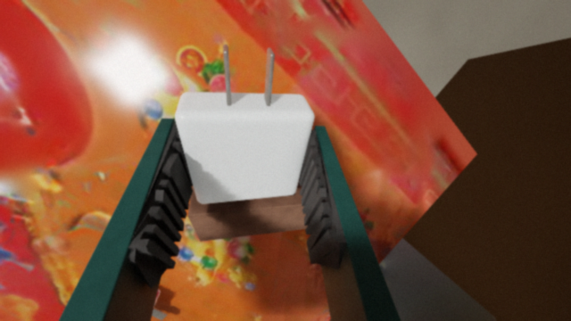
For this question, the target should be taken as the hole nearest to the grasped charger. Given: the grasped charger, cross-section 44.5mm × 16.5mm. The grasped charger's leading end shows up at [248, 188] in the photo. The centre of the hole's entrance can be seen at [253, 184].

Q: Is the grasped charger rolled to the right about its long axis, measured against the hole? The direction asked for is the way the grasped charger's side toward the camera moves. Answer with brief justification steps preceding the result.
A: Across its leading end, its midline runs from [200, 192] to [291, 184]
Matched to the hole, that would run from [200, 191] to [291, 185]
So it's rolled about 2° to the right
=> yes

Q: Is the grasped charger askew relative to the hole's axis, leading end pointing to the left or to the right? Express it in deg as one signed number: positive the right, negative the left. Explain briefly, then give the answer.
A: Leading end at [248, 188]
50 mm back along its center line: [248, 88]
If it were straight, that would be at [245, 95]
The difference has a component of 3.0 px to the right
At about 3.27 px/mm, that's 3.0 / 3.27 = 0.9 mm
Its back end leans asin(0.9 / 50) = 1° that way, so its leading end points to the left
=> -1

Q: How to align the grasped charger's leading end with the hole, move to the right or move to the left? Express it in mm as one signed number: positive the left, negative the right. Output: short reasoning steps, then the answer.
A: Leading end at [248, 188], hole at [253, 184]
Gap along the axis ≈ 8.9 mm
Pushed straight in, it lands at [248, 198]
Its miss has a component of 5.6 px to the left
Scale that way ≈ 1.92 px/mm
Offset = 5.6 / 1.92 = 2.9 mm
=> -2.9

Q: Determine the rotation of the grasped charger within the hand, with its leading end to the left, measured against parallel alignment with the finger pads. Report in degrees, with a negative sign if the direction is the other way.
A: 0

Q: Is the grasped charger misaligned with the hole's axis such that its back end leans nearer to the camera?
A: no

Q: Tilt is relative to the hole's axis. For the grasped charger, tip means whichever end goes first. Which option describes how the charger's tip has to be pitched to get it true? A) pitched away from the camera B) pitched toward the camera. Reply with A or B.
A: A

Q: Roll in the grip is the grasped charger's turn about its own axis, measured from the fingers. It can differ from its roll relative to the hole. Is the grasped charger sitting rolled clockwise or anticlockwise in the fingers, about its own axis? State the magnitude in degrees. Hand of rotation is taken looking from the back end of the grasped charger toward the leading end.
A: 6° anticlockwise

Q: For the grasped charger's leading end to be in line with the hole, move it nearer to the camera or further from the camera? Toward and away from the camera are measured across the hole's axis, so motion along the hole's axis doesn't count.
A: further

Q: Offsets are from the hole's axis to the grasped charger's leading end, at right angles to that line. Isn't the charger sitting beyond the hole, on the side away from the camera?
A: No
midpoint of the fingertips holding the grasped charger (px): [248, 146]
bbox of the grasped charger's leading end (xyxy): [198, 173, 295, 206]
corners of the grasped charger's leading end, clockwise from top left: [201, 179], [288, 173], [295, 196], [198, 206]
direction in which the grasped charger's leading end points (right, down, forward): [-0.12, 0.73, 0.67]
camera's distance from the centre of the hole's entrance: 11.4 cm
